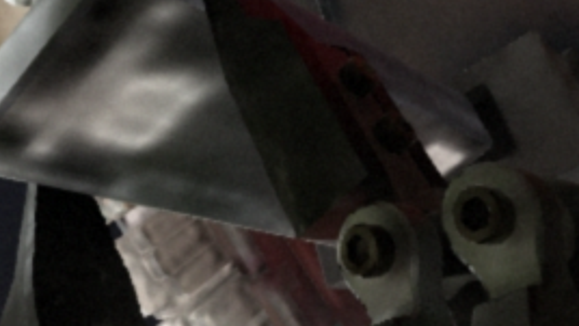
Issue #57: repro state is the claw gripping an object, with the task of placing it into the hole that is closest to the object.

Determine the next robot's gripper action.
Tilt the object's rear end 8° toward the camera, pivoting on its leading end. Twist it 7° clockwise, as seen from its rear end. Shift the object 3.9 mm up in the image and 2.4 mm away from the camera. Then push it straight in.
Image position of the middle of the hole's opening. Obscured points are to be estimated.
[415, 163]
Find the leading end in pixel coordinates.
[413, 176]
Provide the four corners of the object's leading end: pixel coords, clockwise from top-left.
[340, 200], [468, 97], [498, 148], [359, 252]
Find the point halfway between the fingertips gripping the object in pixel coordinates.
[124, 50]
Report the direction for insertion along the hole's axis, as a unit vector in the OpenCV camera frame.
[0.59, 0.32, 0.74]
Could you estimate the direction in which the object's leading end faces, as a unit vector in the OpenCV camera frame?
[0.68, 0.36, 0.64]
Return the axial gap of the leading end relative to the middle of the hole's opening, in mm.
3.5
